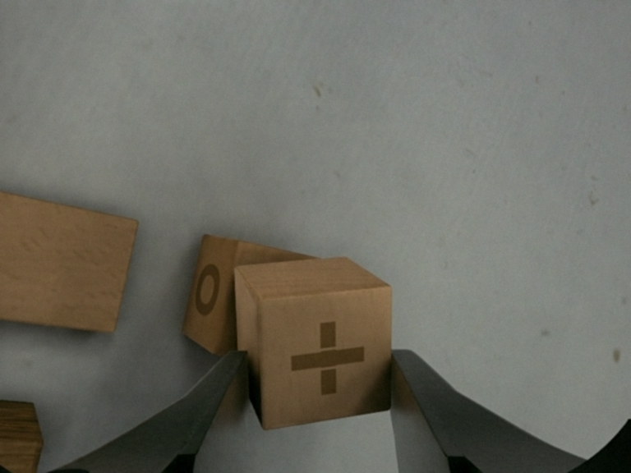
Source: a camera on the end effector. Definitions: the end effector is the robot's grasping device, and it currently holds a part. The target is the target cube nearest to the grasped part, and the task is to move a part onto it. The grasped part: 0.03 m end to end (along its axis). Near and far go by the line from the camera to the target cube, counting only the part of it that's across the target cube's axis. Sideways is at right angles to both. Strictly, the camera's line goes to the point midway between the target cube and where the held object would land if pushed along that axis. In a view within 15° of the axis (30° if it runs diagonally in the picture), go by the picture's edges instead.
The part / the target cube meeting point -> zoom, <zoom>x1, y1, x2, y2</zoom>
<zoom>170, 150, 440, 420</zoom>
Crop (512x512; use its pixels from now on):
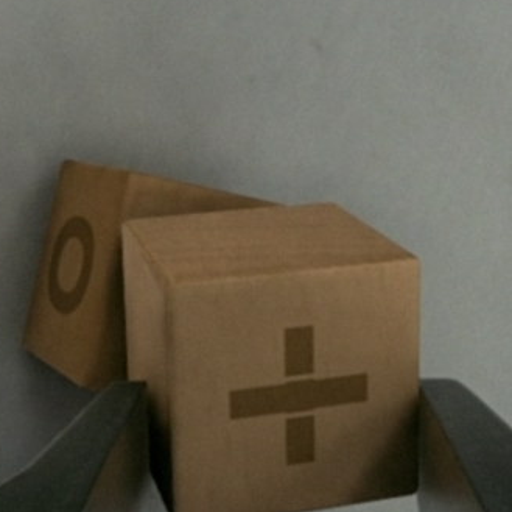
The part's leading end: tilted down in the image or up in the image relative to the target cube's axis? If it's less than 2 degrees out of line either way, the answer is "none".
up
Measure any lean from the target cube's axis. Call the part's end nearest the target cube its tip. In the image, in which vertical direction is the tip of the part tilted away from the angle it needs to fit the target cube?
Up
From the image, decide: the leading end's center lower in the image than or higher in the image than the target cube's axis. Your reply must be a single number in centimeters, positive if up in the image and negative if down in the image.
-0.09
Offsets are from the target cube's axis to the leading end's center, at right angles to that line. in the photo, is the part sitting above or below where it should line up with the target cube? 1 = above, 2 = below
2
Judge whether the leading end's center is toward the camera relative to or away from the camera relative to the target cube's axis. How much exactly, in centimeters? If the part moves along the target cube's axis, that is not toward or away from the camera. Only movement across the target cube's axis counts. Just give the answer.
away, 0.24 cm
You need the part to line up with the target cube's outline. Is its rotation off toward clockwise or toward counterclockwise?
It's off toward counterclockwise.
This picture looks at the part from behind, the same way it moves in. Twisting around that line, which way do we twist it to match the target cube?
Clockwise.
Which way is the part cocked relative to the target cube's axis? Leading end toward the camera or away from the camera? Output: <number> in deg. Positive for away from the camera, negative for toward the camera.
+8
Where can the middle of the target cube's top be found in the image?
(204, 296)
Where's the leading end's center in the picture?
(233, 314)
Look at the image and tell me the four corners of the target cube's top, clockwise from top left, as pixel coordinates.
(129, 168), (318, 211), (274, 415), (80, 390)
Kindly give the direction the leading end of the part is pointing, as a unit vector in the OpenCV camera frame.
[-0.29, -0.19, 0.94]
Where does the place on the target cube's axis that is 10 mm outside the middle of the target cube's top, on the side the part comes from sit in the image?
(236, 308)
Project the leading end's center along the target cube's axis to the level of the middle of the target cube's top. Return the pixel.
(216, 308)
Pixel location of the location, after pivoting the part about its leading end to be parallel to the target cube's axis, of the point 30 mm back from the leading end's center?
(348, 359)
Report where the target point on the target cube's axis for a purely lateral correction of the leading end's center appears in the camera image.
(221, 302)
